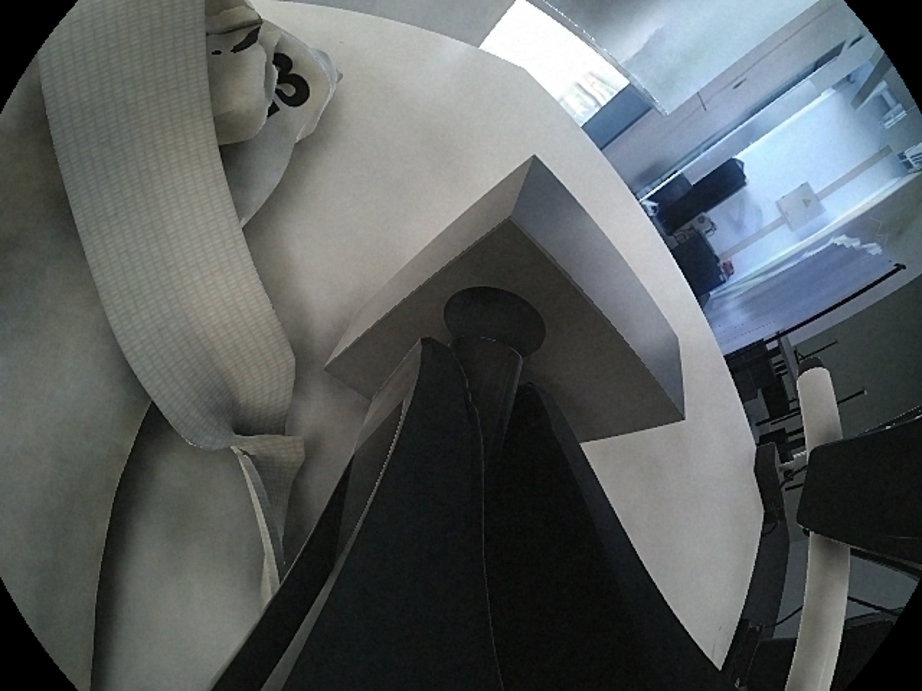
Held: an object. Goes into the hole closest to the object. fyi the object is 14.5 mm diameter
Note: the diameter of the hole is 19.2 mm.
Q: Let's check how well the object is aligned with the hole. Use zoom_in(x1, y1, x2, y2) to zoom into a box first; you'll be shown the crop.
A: zoom_in(390, 240, 590, 440)
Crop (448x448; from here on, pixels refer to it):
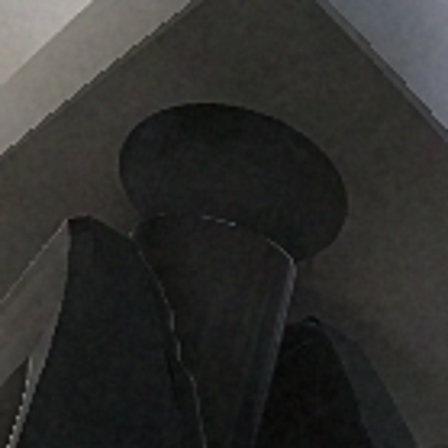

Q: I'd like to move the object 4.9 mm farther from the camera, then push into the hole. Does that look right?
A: Not yet. That move goes the wrong way. Swing the object's tail end 3 degrees left and 11 degrees closer to the camera, pivoting on its leading end. Move the object 4.9 mm closer to the camera. Then guide it straight in.
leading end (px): [213, 256]
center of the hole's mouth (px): [230, 193]
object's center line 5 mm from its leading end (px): [198, 310]
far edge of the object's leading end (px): [202, 287]
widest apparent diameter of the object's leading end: 171 px
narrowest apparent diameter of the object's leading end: 71 px
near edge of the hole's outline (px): [256, 111]
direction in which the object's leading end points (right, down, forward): [0.27, -0.87, 0.42]
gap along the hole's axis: 3.1 mm
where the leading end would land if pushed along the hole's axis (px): [222, 229]
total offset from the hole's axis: 4.9 mm
